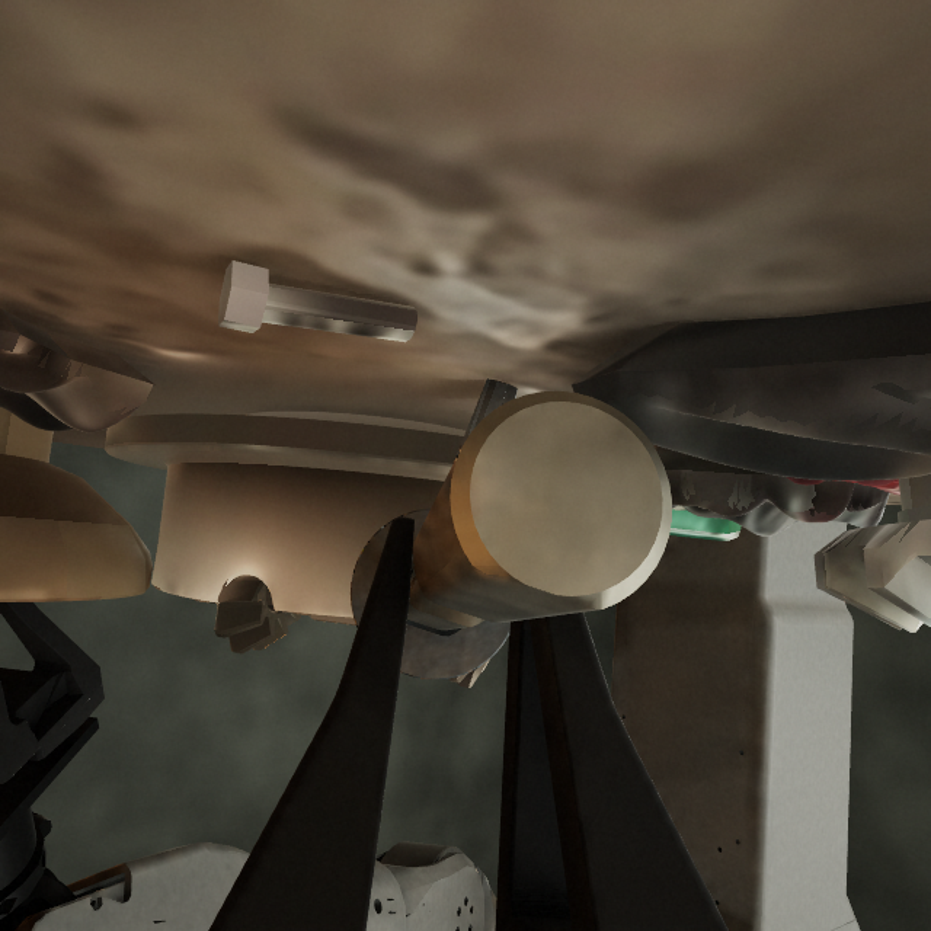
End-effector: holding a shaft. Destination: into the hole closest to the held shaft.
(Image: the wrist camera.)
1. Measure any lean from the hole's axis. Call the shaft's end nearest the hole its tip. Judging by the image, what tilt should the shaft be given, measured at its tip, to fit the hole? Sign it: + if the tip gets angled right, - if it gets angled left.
9.5°
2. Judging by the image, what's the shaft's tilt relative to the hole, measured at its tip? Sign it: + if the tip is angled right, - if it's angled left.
-9.5°
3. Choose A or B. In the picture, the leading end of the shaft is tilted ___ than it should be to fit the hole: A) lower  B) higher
A
